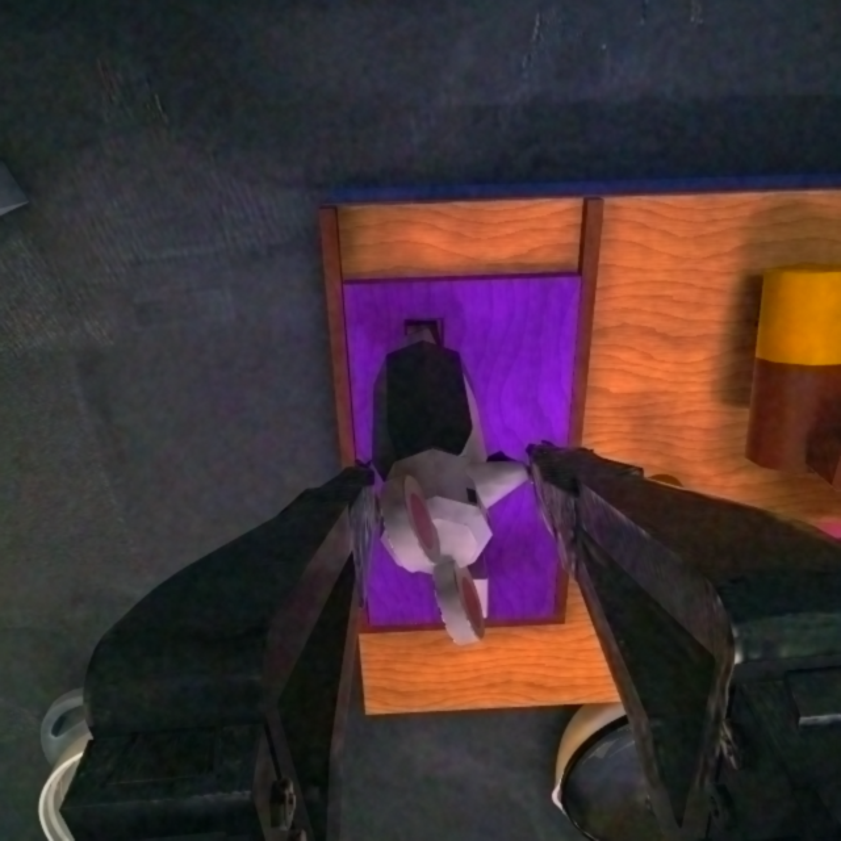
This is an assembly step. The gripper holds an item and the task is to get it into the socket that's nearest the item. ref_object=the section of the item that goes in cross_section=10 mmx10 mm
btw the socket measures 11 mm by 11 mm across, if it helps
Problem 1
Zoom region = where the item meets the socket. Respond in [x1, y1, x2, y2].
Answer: [340, 280, 480, 420]
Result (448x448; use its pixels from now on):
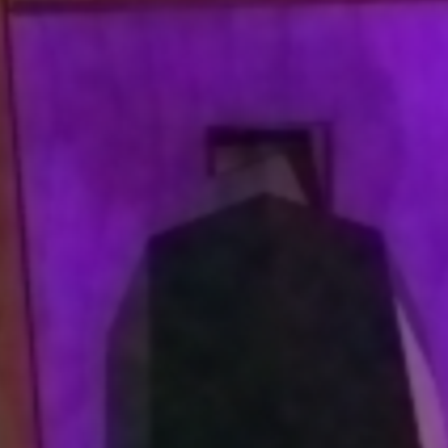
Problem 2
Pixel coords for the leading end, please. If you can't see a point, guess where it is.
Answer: (254, 193)
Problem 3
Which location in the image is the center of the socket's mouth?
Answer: (270, 185)
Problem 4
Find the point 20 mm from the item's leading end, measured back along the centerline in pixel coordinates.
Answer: (263, 303)
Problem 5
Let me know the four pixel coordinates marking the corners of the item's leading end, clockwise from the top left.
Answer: (199, 175), (276, 144), (308, 211), (232, 240)
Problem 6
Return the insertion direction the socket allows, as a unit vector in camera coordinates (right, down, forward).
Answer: [-0.04, -0.43, 0.90]
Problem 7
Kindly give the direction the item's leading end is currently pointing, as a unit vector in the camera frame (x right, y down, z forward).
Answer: [-0.04, -0.60, 0.80]
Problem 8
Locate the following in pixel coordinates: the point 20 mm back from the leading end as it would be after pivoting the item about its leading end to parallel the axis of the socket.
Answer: (262, 264)
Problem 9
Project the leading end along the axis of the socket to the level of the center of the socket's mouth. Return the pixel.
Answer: (253, 188)
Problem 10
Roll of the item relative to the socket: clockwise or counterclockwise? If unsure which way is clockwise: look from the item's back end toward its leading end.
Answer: Counterclockwise
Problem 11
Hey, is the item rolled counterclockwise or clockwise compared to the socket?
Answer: Counterclockwise
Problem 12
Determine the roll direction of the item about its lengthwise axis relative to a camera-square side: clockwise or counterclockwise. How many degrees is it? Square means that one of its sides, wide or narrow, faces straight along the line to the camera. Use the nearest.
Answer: 19° counterclockwise
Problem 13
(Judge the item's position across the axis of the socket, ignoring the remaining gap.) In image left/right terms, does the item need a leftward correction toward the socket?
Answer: No
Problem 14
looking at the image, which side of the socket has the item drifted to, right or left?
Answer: left
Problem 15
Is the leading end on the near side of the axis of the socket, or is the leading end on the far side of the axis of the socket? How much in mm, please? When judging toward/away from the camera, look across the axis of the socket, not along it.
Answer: 0.0 mm
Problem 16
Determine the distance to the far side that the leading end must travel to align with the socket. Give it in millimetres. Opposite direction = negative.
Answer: 0.0
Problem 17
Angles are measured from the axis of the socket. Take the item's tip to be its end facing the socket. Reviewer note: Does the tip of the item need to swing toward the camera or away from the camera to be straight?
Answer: The tip needs to swing 11° away from the camera.
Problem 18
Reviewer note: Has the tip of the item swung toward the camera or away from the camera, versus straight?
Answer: The tip has swung 11° toward the camera.
